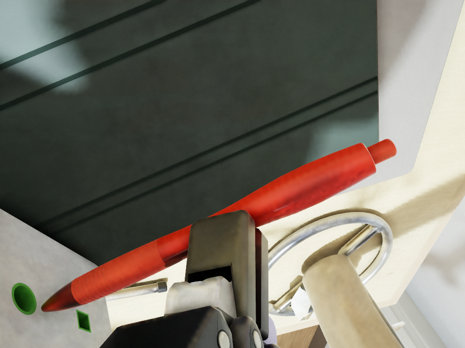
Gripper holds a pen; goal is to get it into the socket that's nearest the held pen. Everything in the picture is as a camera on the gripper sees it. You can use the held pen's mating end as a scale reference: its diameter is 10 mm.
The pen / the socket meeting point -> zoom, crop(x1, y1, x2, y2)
crop(0, 198, 150, 348)
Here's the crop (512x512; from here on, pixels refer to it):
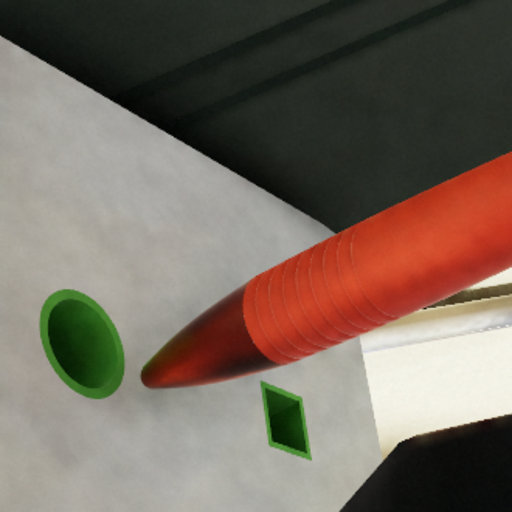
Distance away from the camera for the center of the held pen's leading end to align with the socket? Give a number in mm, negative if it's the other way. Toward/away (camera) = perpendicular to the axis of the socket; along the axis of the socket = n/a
-3.3
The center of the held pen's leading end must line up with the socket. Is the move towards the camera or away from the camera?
towards
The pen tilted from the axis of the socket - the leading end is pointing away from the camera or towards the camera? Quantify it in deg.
away, 8°
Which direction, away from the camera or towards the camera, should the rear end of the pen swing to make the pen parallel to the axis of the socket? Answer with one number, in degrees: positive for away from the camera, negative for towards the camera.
+8
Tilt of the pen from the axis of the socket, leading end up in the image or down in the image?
up
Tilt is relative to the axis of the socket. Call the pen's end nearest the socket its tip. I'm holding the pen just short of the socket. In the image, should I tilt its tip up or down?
Down
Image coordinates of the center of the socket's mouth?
[83, 343]
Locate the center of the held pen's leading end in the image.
[148, 377]
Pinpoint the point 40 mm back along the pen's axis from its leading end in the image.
[440, 242]
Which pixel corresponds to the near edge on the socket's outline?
[55, 357]
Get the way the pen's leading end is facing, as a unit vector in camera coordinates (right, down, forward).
[-0.88, 0.43, 0.18]
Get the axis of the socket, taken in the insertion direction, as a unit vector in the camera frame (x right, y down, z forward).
[-0.88, 0.48, 0.04]
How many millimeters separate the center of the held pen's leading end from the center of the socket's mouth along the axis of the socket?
2.9 mm
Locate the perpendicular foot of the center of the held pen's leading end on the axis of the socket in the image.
[105, 331]
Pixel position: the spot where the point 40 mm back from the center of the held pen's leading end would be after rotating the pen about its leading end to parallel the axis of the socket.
[450, 215]
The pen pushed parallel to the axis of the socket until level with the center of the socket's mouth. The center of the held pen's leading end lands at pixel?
[126, 389]
